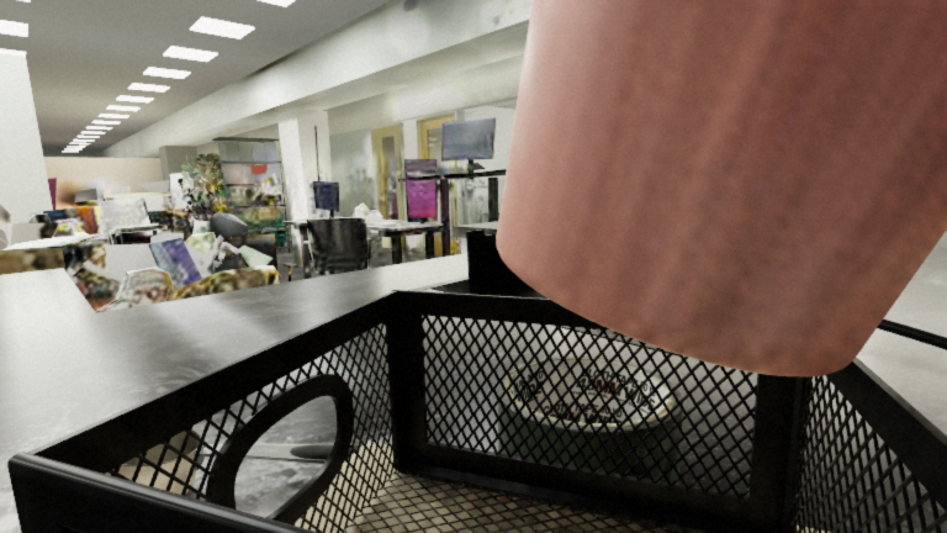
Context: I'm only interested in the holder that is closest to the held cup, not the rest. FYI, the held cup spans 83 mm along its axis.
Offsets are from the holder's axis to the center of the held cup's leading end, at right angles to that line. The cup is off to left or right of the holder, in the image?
Right
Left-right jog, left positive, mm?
20.3 mm
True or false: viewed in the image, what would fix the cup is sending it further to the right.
False
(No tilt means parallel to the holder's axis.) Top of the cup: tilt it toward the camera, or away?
Away
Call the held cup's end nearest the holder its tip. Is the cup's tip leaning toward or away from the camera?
It's leaning away from the camera.
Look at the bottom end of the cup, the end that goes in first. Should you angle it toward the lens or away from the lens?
toward
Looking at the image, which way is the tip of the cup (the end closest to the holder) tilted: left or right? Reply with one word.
left
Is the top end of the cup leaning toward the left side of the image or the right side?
Right side
